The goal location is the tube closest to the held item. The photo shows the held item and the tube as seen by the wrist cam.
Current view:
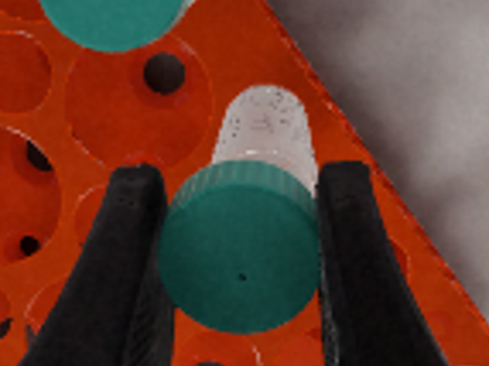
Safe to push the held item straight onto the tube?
No. Swing the held item's back end 6° up in the image, pivoting on its leading end. Shift the held item 2 mm right and 3 mm up in the image. Then slide it straight on.
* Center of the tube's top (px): [261, 205]
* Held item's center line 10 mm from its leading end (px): [240, 261]
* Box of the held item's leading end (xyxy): [164, 157, 324, 305]
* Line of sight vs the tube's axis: 14°
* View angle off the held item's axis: 21°
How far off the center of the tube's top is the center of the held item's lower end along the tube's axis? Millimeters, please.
Unclear from nearly end-on: roughly 0 to 14 mm. A look from the side would help.
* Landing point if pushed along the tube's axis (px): [244, 229]
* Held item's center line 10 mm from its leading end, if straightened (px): [241, 254]
